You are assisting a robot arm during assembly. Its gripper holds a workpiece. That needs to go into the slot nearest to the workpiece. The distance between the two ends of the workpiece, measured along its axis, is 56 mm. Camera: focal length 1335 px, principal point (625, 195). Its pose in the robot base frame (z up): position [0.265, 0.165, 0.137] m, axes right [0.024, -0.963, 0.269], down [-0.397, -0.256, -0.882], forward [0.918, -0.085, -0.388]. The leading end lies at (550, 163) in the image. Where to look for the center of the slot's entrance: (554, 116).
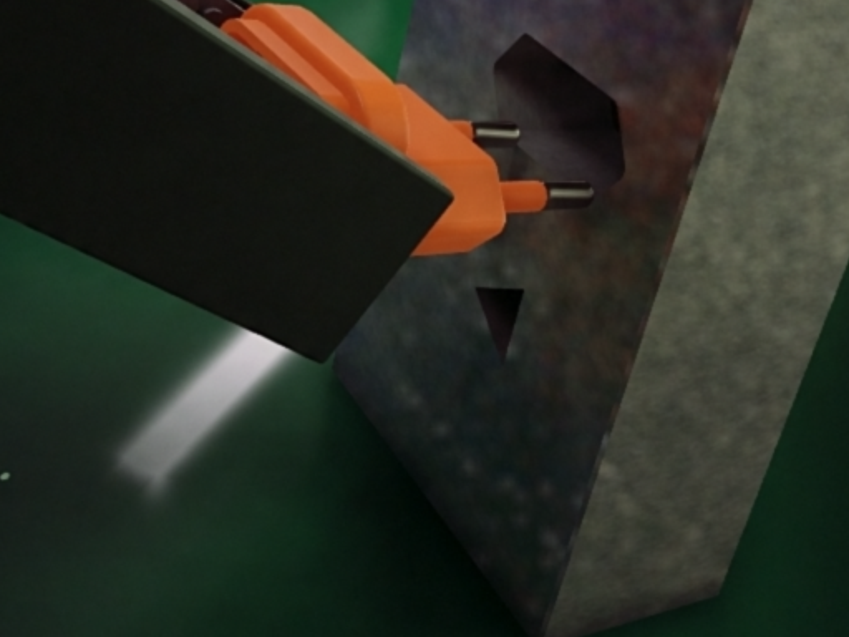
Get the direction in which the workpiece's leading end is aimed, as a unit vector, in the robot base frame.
[0.67, -0.74, -0.05]
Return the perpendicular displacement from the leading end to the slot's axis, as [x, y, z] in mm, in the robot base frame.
[2.7, 2.1, 5.6]
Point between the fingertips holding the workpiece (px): (298, 177)
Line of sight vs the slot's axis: 54.4°
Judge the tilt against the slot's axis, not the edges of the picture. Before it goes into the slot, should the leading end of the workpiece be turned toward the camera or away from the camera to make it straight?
toward
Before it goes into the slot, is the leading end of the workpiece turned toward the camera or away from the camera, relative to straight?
away
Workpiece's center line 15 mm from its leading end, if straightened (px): (458, 165)
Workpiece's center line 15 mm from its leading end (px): (464, 165)
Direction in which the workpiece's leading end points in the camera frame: [0.72, -0.03, 0.69]
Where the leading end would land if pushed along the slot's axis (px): (558, 163)
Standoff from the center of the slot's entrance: 1.3 mm
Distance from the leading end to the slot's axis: 6.6 mm
